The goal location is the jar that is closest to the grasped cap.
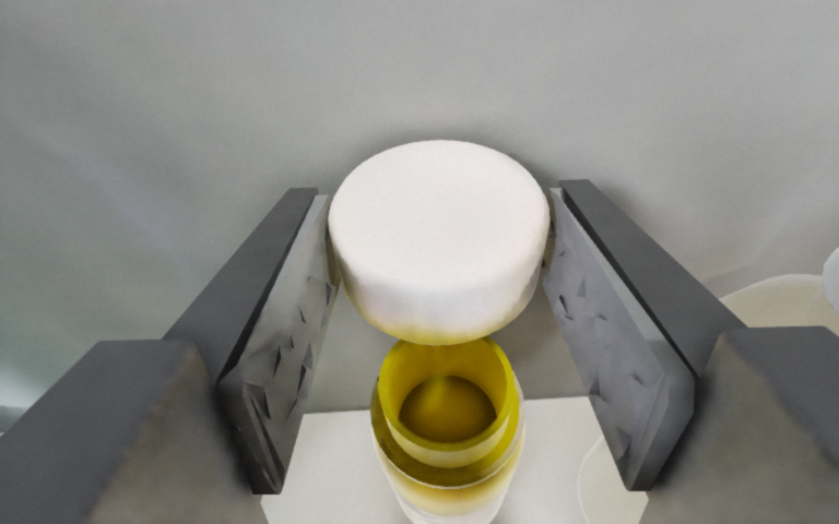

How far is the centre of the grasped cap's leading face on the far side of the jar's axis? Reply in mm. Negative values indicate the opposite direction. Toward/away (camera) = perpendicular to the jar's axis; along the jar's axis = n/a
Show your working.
Bottom at (438, 264), jar at (445, 380)
Gap along the axis ≈ 23.7 mm
Pushed straight on, it lands at (442, 337)
Its miss has a component of 43.3 px further from the camera
Scale that way ≈ 4.62 px/mm
Offset = 43.3 / 4.62 = 9.4 mm
Answer: 9.4
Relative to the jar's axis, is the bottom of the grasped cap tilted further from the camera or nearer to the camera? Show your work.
Bottom at (438, 264)
10 mm back along its center line: (437, 219)
If it were straight, that would be at (436, 221)
The difference has a component of 2.0 px further from the camera
At about 4.93 px/mm, that's 2.0 / 4.93 = 0.4 mm
Its top leans asin(0.4 / 10) = 2° that way, so its bottom points nearer to the camera
Answer: Nearer
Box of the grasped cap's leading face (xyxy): [341, 201, 537, 349]
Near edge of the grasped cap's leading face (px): (442, 350)
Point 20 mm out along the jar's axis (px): (443, 326)
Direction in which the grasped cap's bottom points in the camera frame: [0.04, 0.66, 0.75]
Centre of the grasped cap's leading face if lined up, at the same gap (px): (442, 313)
